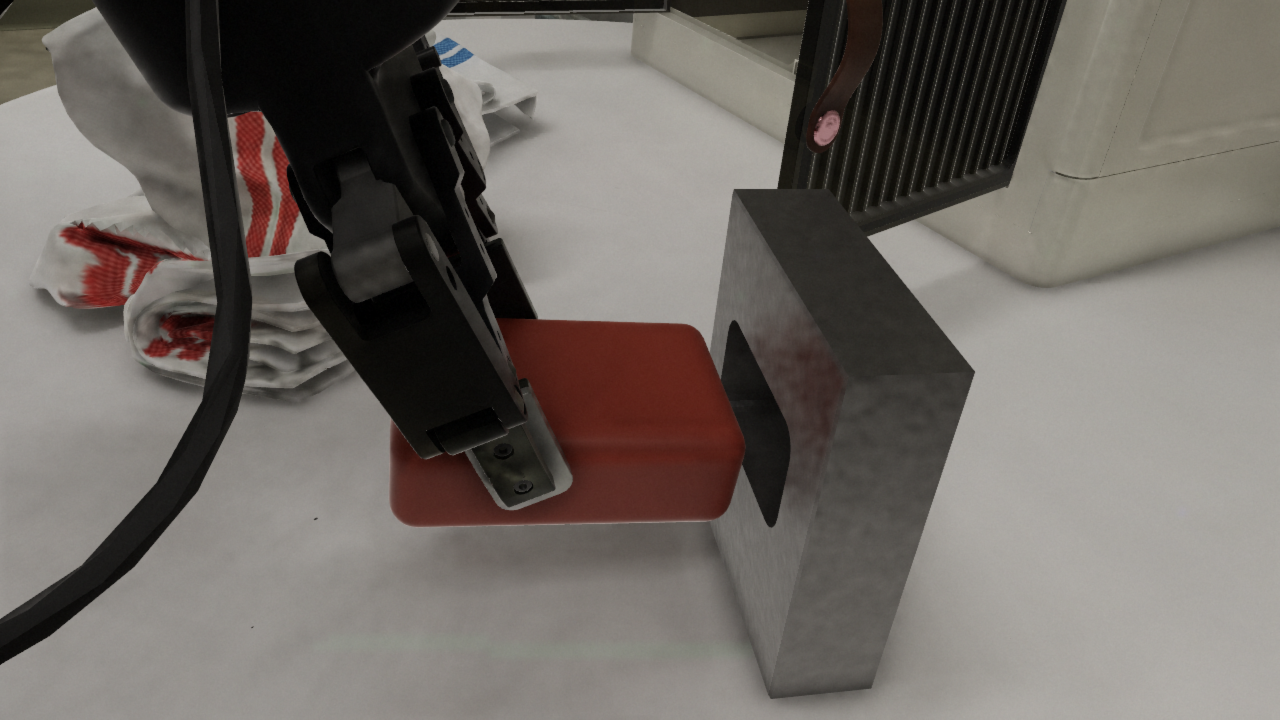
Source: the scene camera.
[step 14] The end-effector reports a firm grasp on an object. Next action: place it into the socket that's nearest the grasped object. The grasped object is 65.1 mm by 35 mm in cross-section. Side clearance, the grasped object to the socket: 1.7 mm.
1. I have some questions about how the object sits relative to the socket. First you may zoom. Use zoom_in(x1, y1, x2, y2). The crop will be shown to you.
zoom_in(480, 270, 830, 620)
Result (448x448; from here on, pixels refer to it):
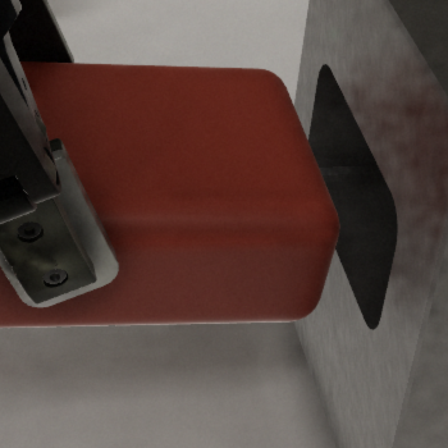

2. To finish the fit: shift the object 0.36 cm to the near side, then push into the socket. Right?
No. Tilt the object's back end 3° toward the bottom of the picture and 3° to the far side, pivoting on its leading end. Twist it 3° counterclockwise, as seen from its back end. Then make that move, and guide it straight in.
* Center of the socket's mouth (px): (346, 190)
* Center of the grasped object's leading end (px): (303, 189)
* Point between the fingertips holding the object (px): (69, 195)
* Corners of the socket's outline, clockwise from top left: (321, 51), (402, 215), (374, 345), (303, 170)
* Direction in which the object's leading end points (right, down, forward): [0.97, 0.02, 0.24]
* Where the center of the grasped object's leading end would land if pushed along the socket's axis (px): (342, 187)
